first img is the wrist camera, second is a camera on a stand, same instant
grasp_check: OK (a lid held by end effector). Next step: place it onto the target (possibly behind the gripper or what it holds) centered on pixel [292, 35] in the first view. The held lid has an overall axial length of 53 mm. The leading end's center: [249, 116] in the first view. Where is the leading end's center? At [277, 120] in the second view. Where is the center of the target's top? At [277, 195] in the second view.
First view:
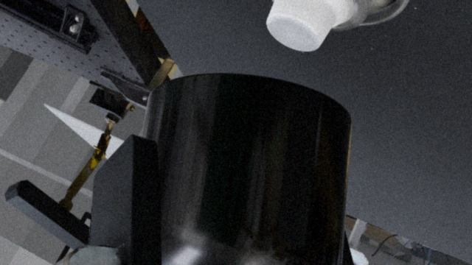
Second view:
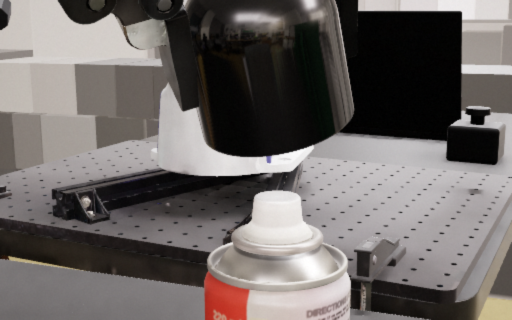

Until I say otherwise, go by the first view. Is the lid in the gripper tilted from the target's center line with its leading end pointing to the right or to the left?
Left

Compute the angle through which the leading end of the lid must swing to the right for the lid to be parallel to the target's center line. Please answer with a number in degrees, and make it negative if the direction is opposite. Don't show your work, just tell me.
19

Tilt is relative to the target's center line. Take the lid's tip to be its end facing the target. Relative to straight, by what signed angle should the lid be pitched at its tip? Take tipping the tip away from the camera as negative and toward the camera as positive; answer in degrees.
+3°

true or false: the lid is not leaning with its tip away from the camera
false
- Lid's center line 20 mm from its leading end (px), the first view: [239, 191]
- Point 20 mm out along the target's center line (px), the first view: [261, 95]
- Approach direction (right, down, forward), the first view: [0.44, -0.85, 0.28]
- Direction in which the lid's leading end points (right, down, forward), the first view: [0.12, -0.94, 0.32]
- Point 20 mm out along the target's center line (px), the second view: [276, 139]
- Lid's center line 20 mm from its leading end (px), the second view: [266, 66]
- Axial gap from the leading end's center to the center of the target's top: 26.8 mm
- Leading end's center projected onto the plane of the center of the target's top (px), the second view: [278, 195]
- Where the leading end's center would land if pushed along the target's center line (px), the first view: [291, 34]
